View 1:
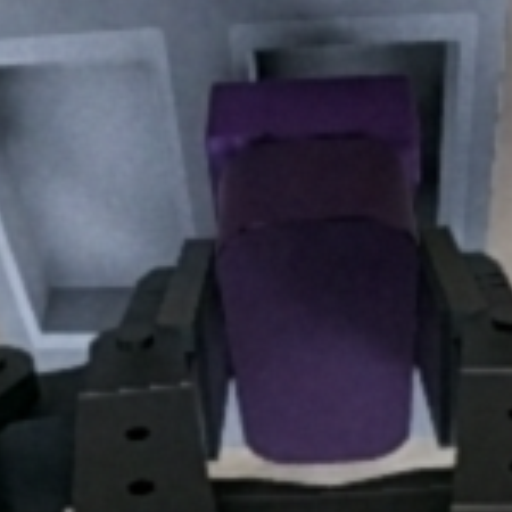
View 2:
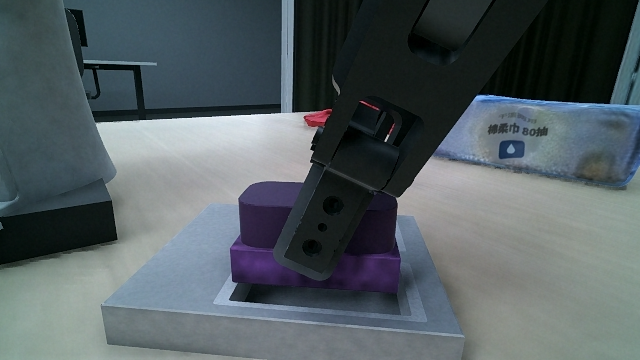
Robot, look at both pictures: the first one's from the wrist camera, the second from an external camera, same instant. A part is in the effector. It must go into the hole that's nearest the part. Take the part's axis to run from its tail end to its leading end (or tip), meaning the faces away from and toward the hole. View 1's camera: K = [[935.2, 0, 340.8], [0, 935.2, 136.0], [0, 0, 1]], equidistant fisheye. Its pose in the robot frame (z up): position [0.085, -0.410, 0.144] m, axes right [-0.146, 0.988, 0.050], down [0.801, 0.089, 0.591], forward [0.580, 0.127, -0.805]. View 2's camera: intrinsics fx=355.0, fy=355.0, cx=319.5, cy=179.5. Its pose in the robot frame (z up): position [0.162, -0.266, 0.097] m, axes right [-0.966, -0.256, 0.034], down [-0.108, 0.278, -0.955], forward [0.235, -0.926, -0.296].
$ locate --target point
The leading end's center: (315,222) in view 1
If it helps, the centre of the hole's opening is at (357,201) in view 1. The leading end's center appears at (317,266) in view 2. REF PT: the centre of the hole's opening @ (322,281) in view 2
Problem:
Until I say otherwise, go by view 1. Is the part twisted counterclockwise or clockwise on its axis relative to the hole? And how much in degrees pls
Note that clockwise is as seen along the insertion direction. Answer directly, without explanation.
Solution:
clockwise, 0.6 deg

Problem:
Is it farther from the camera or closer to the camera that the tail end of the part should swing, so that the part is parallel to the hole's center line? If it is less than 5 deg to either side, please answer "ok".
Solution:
ok

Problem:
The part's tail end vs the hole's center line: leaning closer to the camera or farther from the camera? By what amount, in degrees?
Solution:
farther, 1.2 deg

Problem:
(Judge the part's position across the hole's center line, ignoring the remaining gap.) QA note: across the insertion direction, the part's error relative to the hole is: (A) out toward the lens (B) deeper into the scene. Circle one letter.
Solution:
B

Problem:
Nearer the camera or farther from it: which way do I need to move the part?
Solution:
Nearer the camera.

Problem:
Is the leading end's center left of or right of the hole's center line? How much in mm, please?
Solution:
left, 7.6 mm

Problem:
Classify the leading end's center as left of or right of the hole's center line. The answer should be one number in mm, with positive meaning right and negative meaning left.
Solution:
-7.6
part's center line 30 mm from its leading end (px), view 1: (322,352)
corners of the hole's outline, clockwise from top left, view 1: (246,49), (460,39), (443,318), (275,328)
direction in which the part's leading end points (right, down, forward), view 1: [-0.06, -0.61, 0.79]
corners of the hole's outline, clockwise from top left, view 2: (253,254), (399,265), (412,316), (228,300)
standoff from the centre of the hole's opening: 1.9 mm
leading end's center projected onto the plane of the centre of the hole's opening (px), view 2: (317,270)
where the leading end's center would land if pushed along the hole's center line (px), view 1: (315,215)
